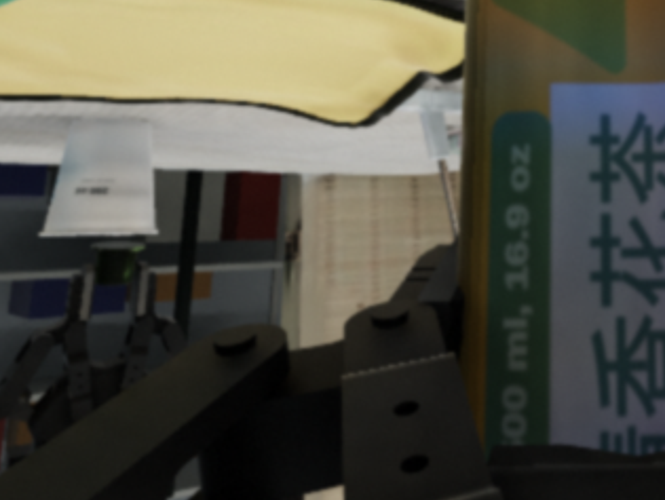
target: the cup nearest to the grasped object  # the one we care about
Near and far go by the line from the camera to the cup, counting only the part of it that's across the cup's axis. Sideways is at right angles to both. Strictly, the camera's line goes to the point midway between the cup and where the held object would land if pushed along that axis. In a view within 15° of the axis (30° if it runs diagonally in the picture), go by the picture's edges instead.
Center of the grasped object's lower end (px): (118, 245)
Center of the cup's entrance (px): (100, 234)
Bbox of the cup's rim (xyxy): [44, 232, 154, 235]
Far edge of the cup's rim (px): (101, 234)
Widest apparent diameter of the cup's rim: 110 px
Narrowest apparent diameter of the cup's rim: 1 px
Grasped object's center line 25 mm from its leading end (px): (113, 278)
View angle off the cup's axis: 89°
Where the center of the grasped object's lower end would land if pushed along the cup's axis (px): (119, 233)
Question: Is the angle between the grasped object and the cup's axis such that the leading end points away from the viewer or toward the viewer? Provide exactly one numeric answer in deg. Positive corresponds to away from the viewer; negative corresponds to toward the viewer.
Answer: -10
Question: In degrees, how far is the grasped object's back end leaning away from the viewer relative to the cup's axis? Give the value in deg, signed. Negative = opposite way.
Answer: 10
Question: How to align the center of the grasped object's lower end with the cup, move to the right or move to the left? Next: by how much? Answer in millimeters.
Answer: Left, 12 mm
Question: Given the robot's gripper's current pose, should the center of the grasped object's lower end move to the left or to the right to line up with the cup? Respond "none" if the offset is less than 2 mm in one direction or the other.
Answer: Left
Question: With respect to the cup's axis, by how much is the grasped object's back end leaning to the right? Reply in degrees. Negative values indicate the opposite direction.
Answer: -1
